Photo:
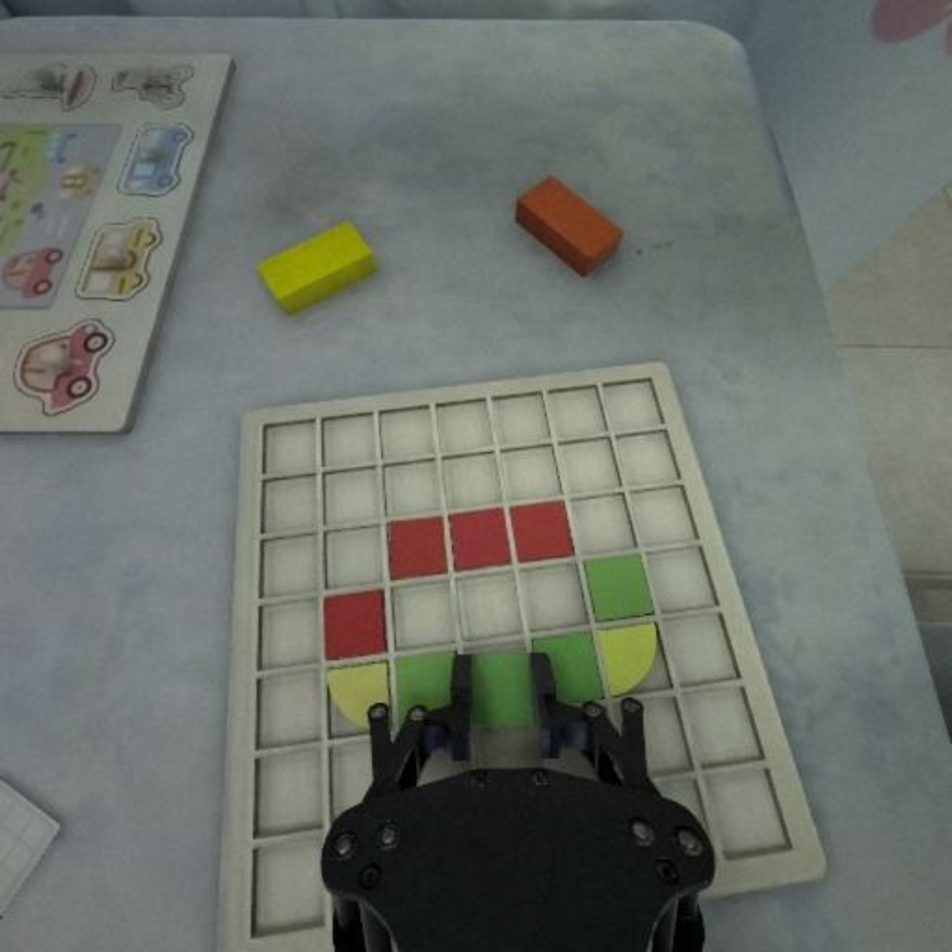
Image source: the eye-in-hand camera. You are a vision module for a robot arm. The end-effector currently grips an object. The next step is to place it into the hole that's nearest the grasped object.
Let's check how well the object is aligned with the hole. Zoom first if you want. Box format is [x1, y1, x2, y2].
[400, 600, 590, 790]
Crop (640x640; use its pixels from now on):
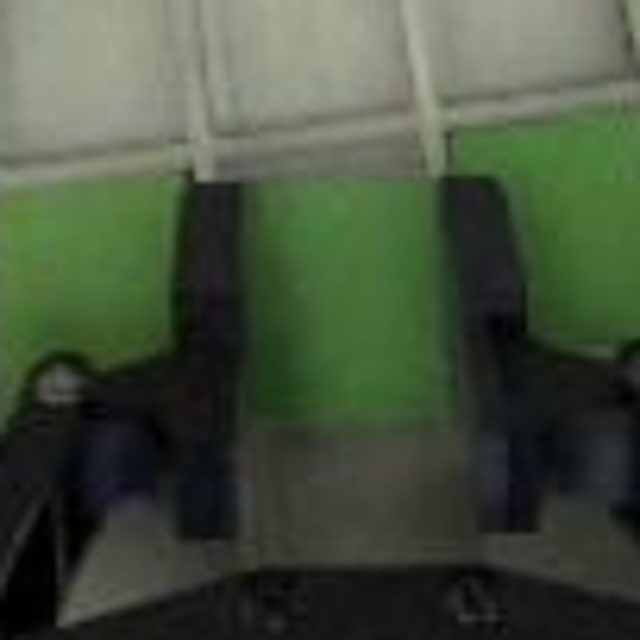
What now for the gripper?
Tilt the object's rear end 5 degrees toward the bottom of the picture, pivoting on its leading end. Turn it 7 degrees anticlockwise, as seen from its rear end. Move the object 0.9 mm to the left and 3.0 mm toward the top of the picture. Then push it straight in.
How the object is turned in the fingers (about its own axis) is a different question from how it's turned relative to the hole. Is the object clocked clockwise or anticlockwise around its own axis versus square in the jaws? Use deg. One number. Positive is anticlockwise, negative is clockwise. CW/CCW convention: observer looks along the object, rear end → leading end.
0
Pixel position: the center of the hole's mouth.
(334, 263)
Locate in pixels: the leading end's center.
(342, 294)
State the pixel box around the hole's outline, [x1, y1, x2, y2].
[214, 133, 458, 400]
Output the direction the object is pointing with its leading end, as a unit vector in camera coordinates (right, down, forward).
[0.03, 0.38, 0.92]
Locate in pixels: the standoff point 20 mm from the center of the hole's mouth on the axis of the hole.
(343, 298)
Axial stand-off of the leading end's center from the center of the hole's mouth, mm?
Hard to tell when looking along the axis: probably 0 to 18 mm. A side view would help.
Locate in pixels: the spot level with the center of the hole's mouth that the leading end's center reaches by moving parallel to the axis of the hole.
(341, 290)
